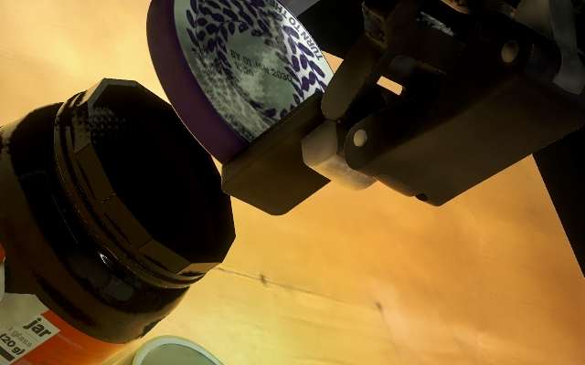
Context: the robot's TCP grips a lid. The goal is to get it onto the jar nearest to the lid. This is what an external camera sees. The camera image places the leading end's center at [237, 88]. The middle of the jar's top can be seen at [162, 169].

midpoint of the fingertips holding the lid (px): [220, 101]
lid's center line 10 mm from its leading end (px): [263, 68]
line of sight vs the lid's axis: 60°
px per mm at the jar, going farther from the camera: 1.7
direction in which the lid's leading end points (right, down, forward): [-0.70, 0.50, 0.50]
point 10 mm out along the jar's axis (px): [189, 150]
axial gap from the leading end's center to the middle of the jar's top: 35.8 mm
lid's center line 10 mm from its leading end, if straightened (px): [265, 68]
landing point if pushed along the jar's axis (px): [138, 156]
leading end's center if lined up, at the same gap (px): [261, 102]

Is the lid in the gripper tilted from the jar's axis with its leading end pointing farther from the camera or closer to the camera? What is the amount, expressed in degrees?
5° farther

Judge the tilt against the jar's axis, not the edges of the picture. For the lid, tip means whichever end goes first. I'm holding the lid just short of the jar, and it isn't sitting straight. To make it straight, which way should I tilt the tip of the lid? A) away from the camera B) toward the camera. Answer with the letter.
B

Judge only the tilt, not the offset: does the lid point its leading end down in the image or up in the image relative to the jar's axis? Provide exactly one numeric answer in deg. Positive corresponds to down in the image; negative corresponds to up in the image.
+2

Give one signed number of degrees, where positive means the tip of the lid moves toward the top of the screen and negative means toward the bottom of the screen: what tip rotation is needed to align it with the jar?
2

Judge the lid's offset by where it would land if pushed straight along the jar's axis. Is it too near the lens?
Yes

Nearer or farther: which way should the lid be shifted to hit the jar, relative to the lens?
Farther
